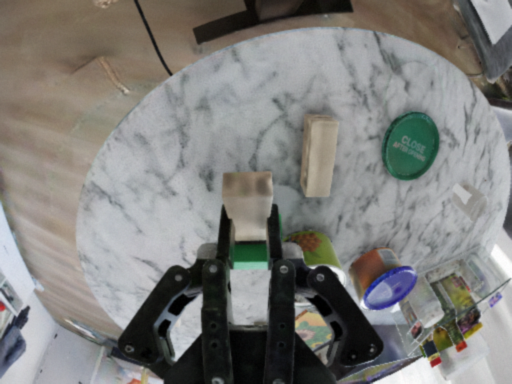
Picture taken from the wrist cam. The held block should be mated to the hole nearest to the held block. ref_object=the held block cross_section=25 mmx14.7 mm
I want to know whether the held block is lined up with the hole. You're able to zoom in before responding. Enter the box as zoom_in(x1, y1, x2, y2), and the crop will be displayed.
zoom_in(220, 170, 320, 270)
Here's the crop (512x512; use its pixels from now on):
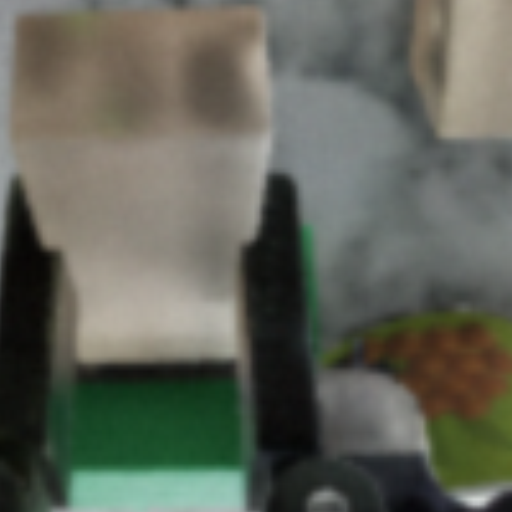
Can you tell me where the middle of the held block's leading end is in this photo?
[157, 317]
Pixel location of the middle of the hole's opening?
[171, 317]
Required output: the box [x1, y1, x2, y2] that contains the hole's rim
[83, 263, 261, 372]
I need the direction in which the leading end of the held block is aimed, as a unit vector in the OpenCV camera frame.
[0.00, 0.48, 0.88]
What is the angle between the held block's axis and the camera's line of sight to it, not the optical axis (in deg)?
18°
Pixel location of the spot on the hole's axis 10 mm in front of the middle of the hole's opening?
[170, 299]
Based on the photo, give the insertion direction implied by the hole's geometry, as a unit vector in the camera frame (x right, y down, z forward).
[0.00, 0.44, 0.90]
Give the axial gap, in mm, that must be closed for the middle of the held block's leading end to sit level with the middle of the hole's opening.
Can't tell exactly from this far: roughly 0 to 4 mm. A closer look would settle it.
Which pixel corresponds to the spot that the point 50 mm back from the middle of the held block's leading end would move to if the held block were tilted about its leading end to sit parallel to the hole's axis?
[146, 200]
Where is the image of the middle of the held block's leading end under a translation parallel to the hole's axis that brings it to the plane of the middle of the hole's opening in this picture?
[157, 319]
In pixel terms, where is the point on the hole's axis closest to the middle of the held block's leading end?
[171, 315]
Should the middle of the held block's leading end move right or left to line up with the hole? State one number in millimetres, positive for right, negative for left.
2.3
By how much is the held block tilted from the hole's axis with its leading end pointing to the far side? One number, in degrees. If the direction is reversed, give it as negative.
-3
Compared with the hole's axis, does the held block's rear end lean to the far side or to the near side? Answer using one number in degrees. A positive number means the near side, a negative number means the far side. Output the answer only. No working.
-3
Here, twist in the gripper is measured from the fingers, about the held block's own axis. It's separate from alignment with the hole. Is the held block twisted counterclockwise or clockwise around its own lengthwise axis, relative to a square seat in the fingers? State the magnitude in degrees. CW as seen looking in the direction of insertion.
Counterclockwise, 1°
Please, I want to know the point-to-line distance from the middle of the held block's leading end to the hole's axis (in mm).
2.3 mm
